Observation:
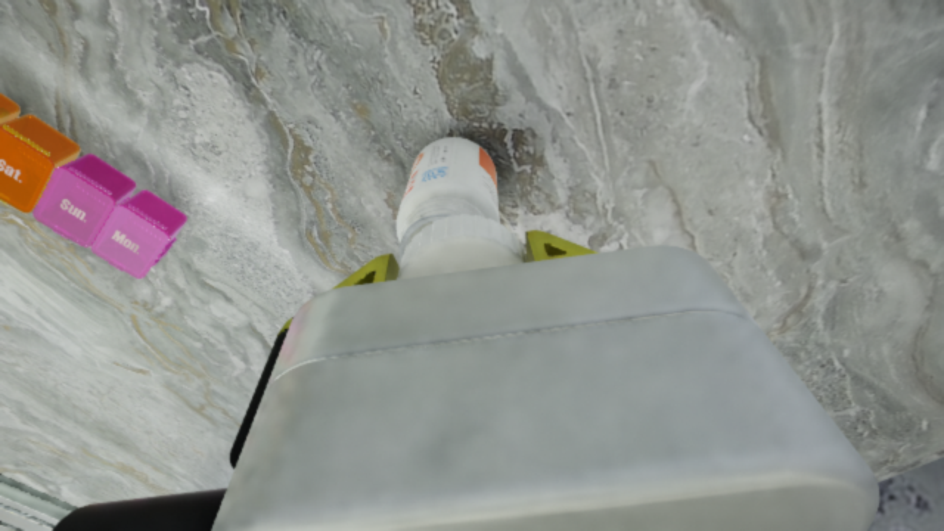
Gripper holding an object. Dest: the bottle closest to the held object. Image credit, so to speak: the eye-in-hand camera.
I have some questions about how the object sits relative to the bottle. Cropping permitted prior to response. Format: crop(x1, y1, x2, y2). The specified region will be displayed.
crop(300, 60, 640, 400)
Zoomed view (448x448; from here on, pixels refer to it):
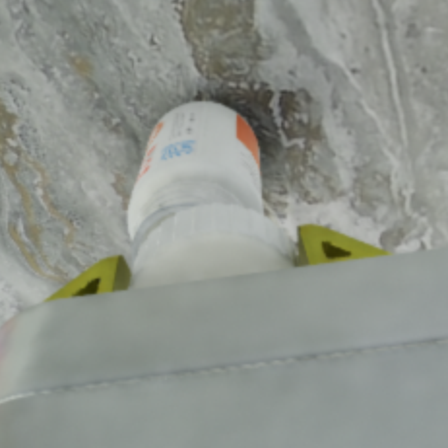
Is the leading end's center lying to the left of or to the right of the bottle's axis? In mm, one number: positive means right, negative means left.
8
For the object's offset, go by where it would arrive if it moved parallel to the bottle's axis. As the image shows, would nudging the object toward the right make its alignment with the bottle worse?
Yes
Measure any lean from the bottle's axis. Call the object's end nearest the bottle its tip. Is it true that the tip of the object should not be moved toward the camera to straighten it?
No
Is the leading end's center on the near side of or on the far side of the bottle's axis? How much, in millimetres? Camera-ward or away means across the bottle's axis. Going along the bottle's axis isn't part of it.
near side, 13 mm
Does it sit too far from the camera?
No.
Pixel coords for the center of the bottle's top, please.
(191, 258)
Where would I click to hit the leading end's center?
(218, 284)
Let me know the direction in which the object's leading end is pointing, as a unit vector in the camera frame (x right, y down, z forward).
[-0.02, -0.43, 0.90]
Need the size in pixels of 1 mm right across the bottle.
3.4
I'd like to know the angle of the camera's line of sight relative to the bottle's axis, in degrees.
32°
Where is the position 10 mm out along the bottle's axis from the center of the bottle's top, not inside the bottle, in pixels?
(189, 277)
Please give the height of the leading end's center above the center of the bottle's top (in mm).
31 mm
